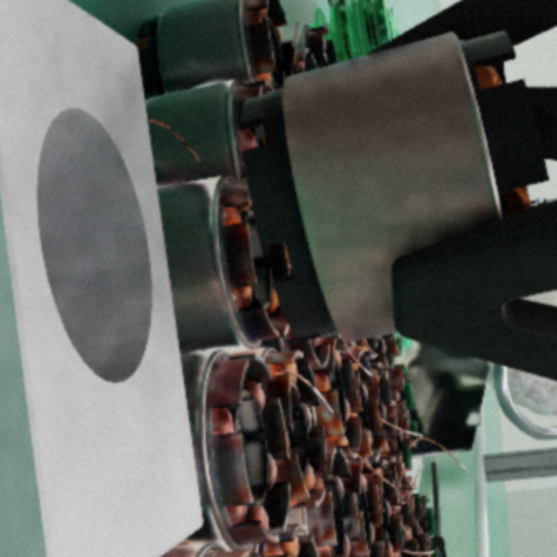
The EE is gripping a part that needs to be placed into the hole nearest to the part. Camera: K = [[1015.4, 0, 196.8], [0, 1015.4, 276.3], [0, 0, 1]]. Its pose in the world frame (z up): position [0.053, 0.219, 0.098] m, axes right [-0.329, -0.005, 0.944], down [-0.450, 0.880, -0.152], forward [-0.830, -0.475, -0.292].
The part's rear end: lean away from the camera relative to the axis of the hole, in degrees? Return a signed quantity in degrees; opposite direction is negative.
3
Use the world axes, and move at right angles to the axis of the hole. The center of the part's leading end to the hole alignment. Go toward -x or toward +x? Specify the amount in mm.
+x, 6 mm
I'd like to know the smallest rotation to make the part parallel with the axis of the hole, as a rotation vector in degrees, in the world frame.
[-4, 1, 0]
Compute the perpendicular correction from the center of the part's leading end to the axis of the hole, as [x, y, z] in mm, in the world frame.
[5.9, 2.6, 0.0]
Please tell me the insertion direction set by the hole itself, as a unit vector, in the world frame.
[0.00, 0.00, -1.00]
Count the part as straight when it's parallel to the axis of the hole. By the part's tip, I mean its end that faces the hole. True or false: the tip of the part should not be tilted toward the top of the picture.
False
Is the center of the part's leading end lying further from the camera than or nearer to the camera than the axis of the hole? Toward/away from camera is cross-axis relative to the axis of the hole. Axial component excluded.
Further
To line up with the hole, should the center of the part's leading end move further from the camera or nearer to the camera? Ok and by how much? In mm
Nearer, 6 mm
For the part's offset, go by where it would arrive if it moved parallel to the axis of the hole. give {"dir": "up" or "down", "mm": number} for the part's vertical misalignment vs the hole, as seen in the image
{"dir": "down", "mm": 1}
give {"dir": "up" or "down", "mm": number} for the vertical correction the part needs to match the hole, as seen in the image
{"dir": "up", "mm": 1}
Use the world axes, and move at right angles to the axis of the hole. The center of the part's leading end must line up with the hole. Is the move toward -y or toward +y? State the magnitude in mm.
+y, 3 mm
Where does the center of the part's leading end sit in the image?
(277,220)
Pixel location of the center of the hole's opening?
(101,245)
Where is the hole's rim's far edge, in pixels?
(146,237)
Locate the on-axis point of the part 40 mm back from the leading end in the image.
(524,161)
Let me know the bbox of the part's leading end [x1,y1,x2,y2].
[241, 100, 308, 340]
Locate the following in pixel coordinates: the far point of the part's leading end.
(294,217)
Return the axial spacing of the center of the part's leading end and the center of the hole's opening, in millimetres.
29 mm
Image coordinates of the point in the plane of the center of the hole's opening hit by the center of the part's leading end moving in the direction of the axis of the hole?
(116,248)
